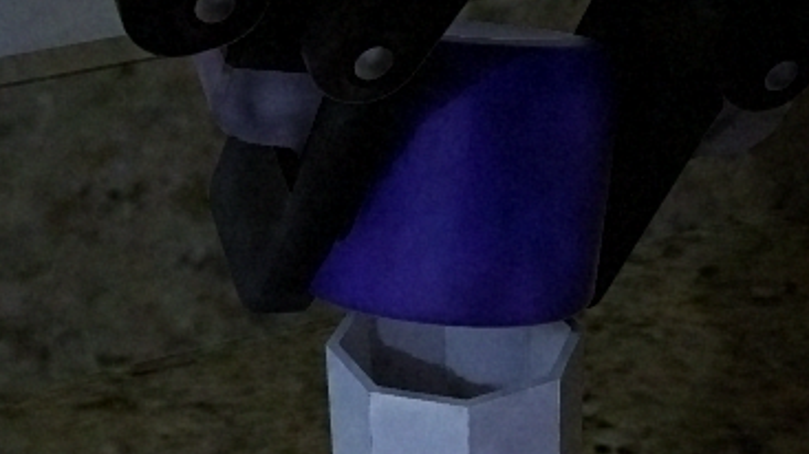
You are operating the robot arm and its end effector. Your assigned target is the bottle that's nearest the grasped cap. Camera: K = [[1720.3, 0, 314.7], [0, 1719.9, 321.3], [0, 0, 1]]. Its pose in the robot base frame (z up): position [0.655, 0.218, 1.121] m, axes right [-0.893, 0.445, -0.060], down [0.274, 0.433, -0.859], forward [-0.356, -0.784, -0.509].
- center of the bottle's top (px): (453, 335)
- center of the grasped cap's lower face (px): (440, 293)
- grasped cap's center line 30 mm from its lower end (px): (462, 41)
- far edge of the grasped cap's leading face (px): (435, 261)
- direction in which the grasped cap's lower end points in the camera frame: [-0.07, 0.97, 0.24]
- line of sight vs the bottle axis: 59 degrees
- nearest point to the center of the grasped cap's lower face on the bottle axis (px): (452, 290)
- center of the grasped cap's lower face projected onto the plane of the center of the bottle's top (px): (441, 338)
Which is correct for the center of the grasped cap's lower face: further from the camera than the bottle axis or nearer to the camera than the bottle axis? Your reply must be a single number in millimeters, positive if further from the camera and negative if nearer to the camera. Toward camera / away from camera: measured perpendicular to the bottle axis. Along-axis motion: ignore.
-1
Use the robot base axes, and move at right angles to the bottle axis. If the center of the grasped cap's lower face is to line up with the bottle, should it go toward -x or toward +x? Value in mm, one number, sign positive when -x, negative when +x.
+2
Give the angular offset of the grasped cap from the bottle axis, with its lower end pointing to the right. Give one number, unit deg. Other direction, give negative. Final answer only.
-6
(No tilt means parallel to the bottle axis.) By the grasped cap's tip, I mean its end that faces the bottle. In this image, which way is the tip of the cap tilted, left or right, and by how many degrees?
Left, 6 degrees
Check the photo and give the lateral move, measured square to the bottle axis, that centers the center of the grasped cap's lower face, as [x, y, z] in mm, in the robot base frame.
[-1.6, 0.2, 0.0]
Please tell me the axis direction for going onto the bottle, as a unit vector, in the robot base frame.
[0.00, 0.00, -1.00]
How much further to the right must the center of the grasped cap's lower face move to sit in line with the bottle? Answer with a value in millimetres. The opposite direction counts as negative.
+2
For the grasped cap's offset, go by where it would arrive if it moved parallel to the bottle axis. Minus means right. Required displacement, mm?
-2 mm
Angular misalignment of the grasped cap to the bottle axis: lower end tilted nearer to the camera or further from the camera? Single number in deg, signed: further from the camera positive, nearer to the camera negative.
-17
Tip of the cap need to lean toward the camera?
No
